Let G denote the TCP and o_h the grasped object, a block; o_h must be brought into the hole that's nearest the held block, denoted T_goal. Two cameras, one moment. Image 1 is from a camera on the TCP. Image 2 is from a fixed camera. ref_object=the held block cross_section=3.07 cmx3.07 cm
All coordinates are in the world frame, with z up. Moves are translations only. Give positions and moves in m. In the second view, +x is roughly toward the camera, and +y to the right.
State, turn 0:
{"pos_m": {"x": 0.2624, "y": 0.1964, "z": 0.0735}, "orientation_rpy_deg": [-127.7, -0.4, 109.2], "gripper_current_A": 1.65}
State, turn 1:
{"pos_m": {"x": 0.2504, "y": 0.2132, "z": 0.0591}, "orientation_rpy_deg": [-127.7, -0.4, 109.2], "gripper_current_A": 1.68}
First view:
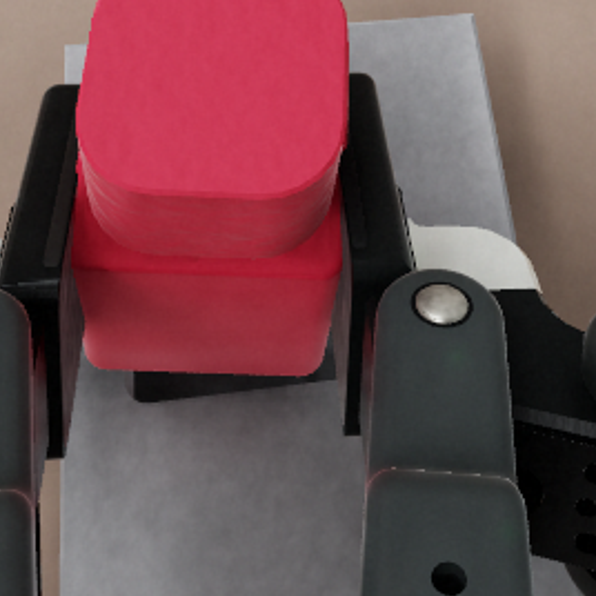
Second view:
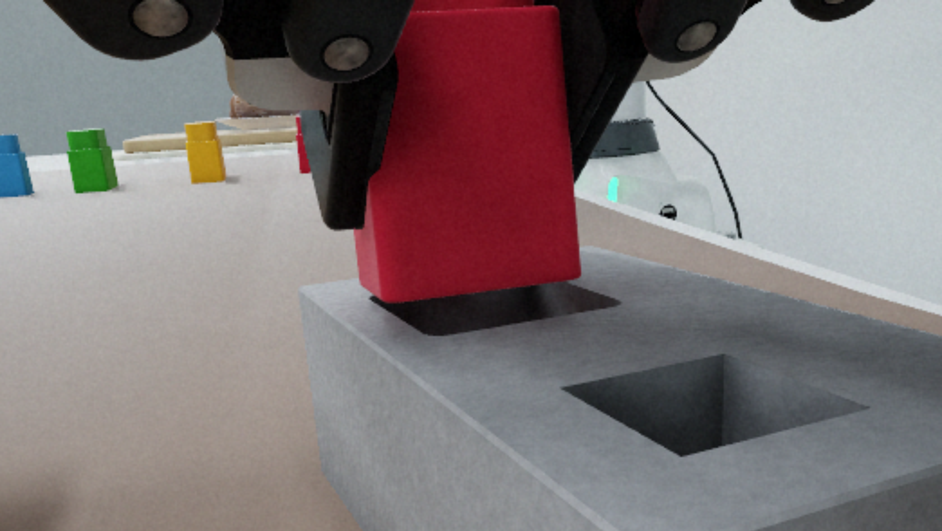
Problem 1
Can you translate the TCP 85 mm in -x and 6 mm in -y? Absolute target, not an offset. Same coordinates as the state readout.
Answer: {"x": 0.1654, "y": 0.2072, "z": 0.0591}
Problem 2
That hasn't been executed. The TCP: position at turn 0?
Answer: {"x": 0.2624, "y": 0.1964, "z": 0.0735}
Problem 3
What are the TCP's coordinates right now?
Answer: {"x": 0.2504, "y": 0.2132, "z": 0.0591}
